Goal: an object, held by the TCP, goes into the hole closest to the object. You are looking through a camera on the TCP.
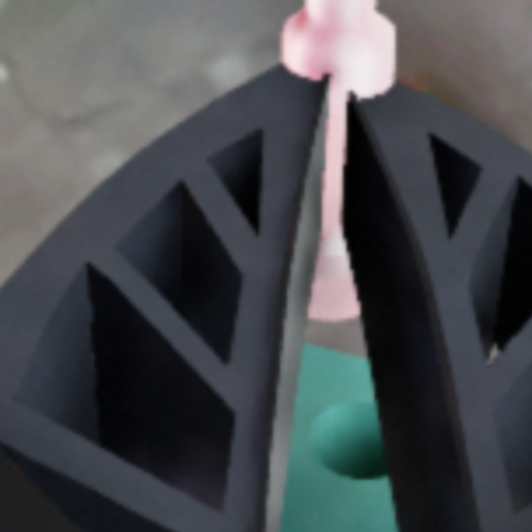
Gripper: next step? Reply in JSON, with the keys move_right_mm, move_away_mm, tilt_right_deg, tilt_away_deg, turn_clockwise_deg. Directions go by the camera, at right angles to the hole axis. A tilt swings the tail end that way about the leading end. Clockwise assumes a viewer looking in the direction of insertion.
{"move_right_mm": 4.6, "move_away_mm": -3.0, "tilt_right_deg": 1, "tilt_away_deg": -1, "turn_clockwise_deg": 0}
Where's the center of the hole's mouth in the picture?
[361, 439]
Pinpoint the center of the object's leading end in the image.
[328, 287]
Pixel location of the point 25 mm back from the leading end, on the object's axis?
[337, 68]
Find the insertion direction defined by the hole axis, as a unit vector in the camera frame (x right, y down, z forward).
[-0.05, 0.83, 0.56]
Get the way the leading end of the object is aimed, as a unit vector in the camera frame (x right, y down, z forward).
[-0.02, 0.83, 0.55]
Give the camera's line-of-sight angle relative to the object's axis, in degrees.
51°
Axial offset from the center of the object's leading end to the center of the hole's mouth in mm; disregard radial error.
17 mm
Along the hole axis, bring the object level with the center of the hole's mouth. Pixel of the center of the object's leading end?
[318, 415]
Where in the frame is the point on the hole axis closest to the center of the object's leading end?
[374, 311]
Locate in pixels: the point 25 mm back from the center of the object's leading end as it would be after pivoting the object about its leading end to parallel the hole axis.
[344, 71]
